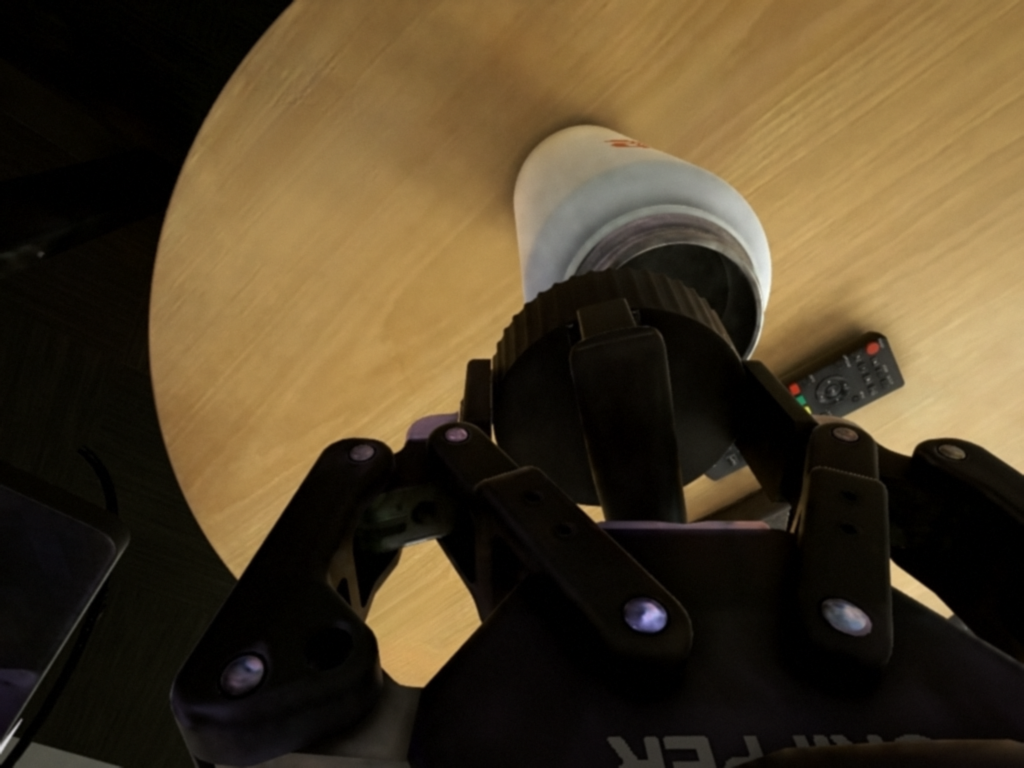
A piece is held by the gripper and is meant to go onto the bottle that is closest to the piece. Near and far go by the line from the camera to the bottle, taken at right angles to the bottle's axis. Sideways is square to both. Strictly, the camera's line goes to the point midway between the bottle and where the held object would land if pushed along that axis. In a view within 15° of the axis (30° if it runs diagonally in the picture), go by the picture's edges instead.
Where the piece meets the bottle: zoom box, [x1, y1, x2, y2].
[320, 150, 830, 660]
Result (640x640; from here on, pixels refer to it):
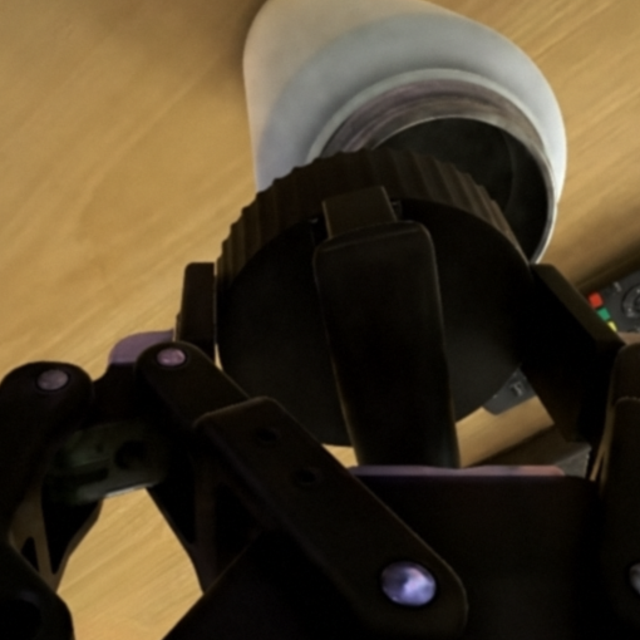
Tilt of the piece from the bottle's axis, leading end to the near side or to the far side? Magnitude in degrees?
8° to the near side
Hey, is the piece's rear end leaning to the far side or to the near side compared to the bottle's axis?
Far side
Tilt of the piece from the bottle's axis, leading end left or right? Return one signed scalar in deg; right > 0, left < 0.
5
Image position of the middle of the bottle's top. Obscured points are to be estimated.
(441, 223)
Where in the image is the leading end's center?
(361, 281)
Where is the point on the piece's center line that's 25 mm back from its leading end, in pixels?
(378, 351)
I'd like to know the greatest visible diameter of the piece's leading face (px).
299
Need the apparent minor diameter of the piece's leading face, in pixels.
237
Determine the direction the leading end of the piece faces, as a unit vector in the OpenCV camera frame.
[-0.02, -0.59, 0.80]
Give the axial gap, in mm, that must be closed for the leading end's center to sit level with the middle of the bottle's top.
16.7 mm
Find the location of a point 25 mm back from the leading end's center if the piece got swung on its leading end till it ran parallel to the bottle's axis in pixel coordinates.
(381, 335)
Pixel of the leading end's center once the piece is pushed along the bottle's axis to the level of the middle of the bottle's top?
(350, 252)
